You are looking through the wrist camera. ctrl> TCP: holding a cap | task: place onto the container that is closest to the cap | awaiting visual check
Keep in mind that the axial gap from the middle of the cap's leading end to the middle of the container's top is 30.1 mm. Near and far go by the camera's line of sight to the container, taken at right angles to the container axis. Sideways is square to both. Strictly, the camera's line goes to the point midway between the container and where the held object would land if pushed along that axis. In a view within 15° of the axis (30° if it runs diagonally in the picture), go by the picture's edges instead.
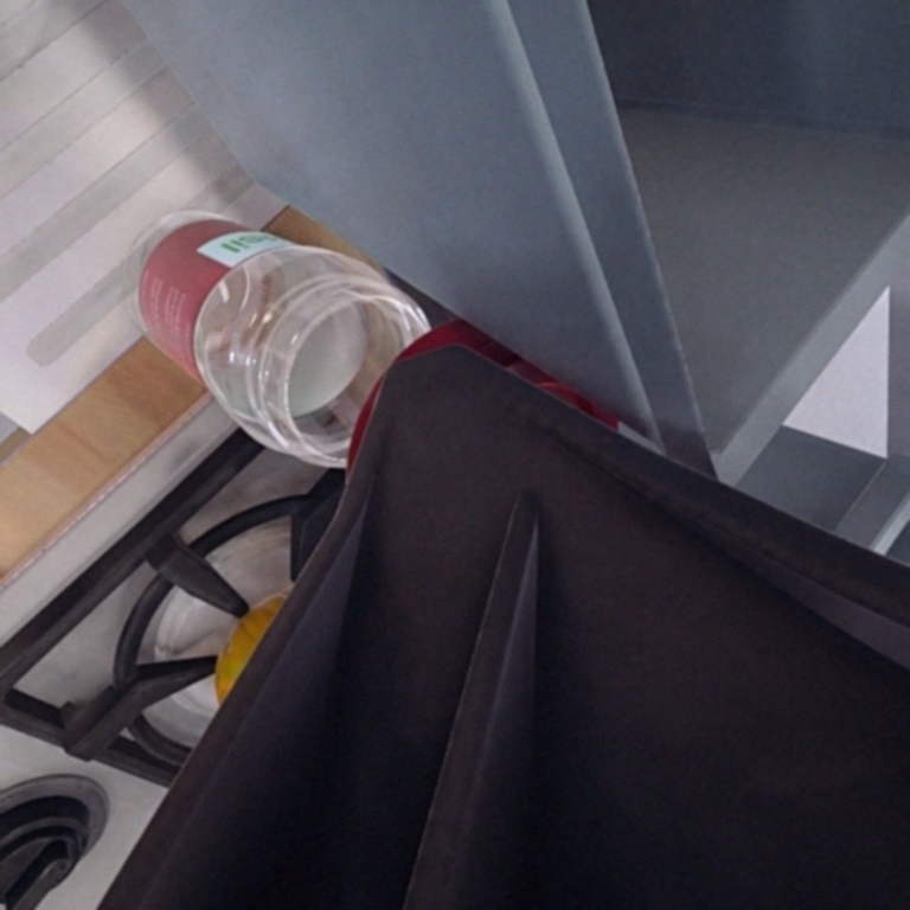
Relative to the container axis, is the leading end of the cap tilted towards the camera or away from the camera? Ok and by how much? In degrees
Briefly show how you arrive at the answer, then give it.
If it were straight, the cap would be seen about 45° from end-on
It's seen about 46° from end-on
Its back end leans 46 - 45 = 1° away from the camera, so its leading end points towards the camera
Answer: Towards, 1°
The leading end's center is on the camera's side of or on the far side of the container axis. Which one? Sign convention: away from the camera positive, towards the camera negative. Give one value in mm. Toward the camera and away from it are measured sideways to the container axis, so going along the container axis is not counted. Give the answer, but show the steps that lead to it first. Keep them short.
Leading end at (459, 443), container at (363, 383)
Gap along the axis ≈ 30.1 mm
Pushed straight on, it lands at (368, 389)
Its miss has a component of 6.9 px away from the camera
Scale that way ≈ 4.06 px/mm
Offset = 6.9 / 4.06 = 1.7 mm
Answer: +1.7
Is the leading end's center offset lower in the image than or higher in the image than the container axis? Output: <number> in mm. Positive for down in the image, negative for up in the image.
+0.7
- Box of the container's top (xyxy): [277, 290, 437, 468]
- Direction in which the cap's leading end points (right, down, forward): [-0.62, -0.38, 0.69]
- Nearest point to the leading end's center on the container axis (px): (455, 436)
